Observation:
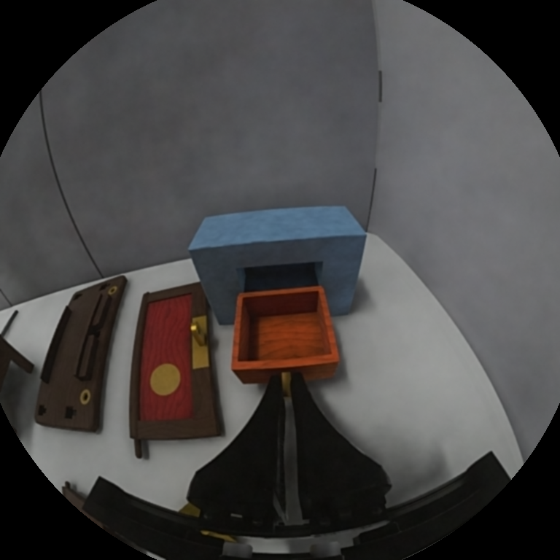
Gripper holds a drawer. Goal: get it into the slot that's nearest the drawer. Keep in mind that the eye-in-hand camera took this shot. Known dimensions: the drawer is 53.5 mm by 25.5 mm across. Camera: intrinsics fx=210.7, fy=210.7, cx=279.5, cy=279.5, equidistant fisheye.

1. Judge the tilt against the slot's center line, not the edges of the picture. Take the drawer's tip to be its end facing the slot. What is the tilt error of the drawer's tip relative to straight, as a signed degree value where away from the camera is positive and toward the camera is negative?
-3.4°
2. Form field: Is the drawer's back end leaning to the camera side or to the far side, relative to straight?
The back end leans 3.4° to the far side.
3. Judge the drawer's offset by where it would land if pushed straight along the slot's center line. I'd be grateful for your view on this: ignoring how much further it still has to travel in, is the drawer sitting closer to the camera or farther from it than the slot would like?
farther
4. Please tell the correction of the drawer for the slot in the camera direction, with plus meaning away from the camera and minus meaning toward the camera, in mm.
-10.9 mm
